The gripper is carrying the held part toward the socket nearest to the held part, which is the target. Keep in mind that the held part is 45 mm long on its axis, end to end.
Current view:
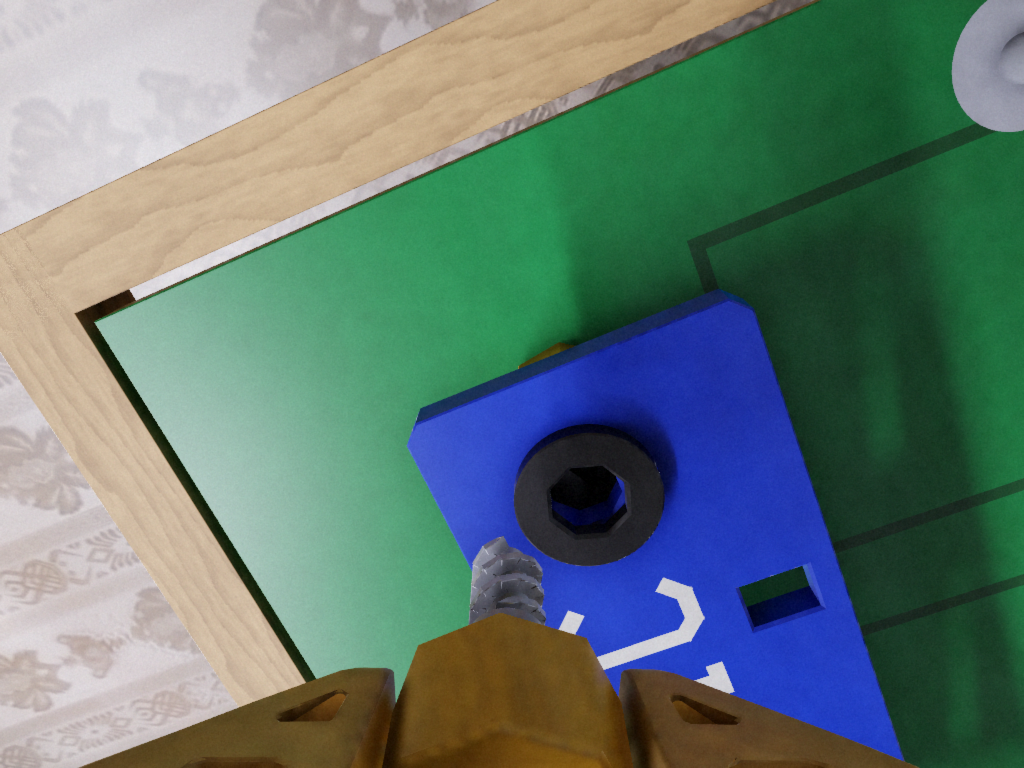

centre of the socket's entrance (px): (589, 502)
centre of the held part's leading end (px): (506, 563)
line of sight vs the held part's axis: 34 deg
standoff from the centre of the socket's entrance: 10.9 mm
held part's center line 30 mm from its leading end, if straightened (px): (502, 713)
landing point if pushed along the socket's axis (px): (508, 525)
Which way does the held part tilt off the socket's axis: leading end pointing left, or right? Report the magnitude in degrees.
left, 1 deg
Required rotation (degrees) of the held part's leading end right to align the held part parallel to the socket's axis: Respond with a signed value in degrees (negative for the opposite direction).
1
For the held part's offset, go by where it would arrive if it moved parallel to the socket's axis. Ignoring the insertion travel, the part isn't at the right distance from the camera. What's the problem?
It's too far from the camera.
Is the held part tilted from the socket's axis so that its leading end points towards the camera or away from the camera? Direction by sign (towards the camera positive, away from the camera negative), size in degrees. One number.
1
